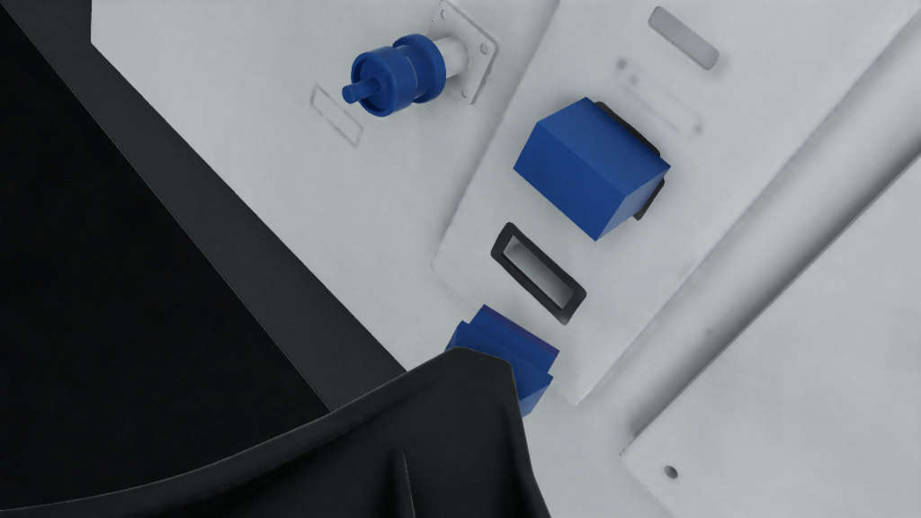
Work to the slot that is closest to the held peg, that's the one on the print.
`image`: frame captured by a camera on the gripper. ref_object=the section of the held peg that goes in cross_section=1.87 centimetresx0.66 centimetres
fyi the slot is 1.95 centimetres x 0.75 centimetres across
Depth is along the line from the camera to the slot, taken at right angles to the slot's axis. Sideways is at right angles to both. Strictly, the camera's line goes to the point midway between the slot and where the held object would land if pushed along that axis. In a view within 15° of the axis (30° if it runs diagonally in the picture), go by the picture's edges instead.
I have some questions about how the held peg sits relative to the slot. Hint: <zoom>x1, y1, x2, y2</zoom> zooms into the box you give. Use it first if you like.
<zoom>500, 200, 730, 430</zoom>
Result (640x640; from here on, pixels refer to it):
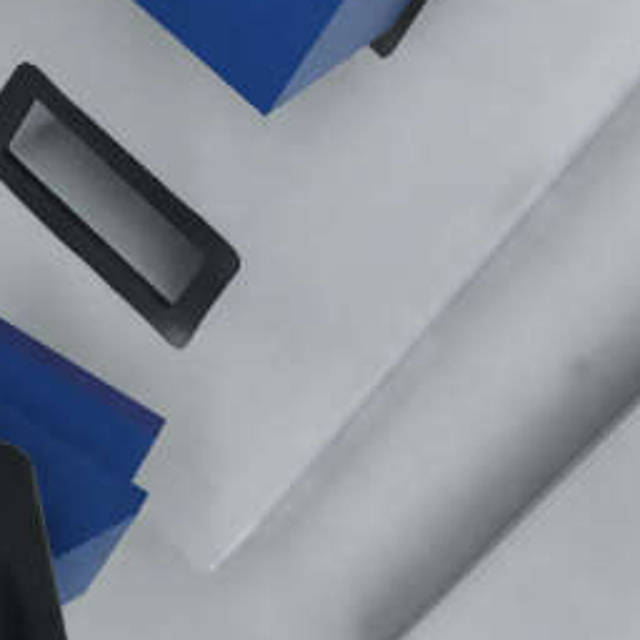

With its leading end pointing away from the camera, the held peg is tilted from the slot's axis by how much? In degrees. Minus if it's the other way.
11

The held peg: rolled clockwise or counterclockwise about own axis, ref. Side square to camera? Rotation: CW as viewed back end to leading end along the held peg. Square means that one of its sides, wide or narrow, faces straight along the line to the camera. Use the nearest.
counterclockwise

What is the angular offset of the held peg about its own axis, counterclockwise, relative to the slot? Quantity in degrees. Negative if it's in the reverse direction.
4

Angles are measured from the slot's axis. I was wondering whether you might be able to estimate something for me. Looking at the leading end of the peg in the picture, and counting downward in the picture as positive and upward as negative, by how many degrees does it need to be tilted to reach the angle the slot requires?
+12°

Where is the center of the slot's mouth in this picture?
[101, 203]

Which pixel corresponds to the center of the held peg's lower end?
[43, 382]

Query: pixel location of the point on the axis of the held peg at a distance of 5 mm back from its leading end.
[19, 419]

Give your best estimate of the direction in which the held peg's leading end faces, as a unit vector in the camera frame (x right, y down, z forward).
[0.41, -0.46, 0.79]

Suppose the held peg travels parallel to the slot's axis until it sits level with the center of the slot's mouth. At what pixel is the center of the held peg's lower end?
[166, 288]

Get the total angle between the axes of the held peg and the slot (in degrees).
16
